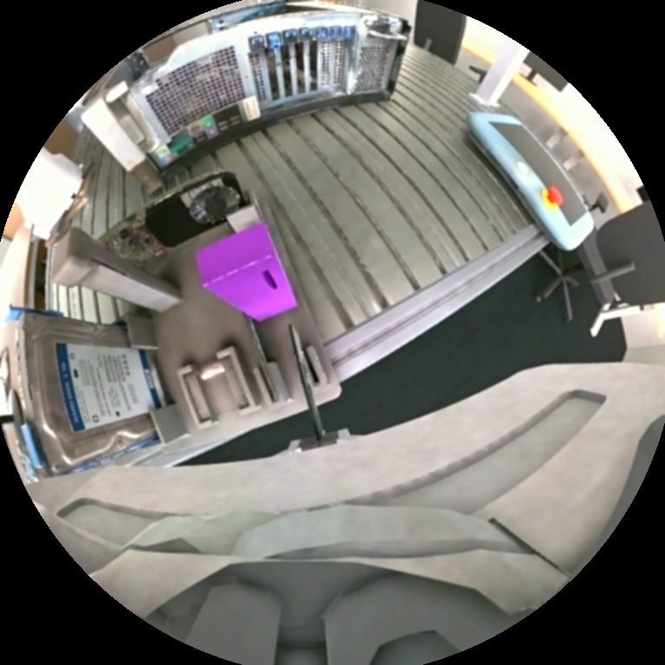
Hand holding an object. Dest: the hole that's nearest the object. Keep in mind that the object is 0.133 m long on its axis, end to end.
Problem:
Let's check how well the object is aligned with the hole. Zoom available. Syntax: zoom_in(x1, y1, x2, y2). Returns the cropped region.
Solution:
zoom_in(200, 260, 430, 490)
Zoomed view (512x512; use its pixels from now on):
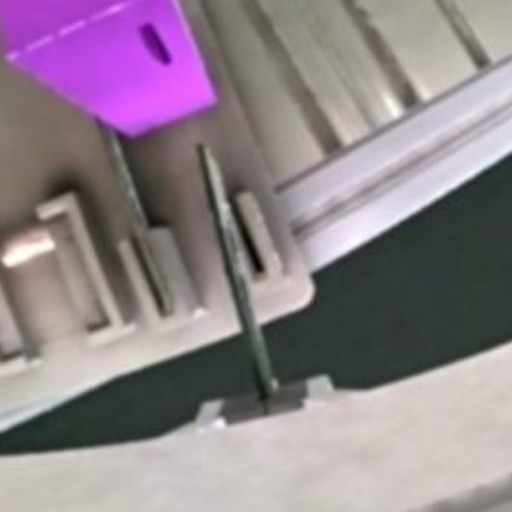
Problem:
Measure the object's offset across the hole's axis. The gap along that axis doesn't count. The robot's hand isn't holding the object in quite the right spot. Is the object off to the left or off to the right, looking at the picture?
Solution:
It's off to the right.
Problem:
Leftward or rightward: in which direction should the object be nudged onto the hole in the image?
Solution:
Leftward
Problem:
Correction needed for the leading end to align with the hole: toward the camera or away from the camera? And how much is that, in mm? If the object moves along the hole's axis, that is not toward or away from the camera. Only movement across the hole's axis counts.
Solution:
Toward, 3.2 mm
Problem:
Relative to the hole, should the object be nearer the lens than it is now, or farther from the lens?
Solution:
Nearer
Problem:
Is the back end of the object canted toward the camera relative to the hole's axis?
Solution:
Yes
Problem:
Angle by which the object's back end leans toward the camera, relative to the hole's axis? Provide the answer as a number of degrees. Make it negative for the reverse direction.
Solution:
2
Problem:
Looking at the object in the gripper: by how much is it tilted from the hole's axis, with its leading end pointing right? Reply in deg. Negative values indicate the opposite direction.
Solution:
8
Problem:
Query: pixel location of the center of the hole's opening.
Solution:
(156, 47)
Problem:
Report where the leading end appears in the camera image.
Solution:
(207, 154)
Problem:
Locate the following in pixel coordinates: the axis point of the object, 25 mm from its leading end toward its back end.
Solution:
(230, 251)
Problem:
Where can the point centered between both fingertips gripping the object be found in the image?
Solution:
(274, 417)
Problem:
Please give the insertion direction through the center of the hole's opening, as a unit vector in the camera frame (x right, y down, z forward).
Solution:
[-0.38, -0.92, 0.08]
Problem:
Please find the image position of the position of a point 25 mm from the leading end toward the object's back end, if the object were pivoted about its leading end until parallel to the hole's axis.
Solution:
(244, 246)
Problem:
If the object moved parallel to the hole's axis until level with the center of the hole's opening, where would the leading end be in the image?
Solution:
(167, 47)
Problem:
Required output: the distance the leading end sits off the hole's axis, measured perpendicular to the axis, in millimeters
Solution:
4.3 mm
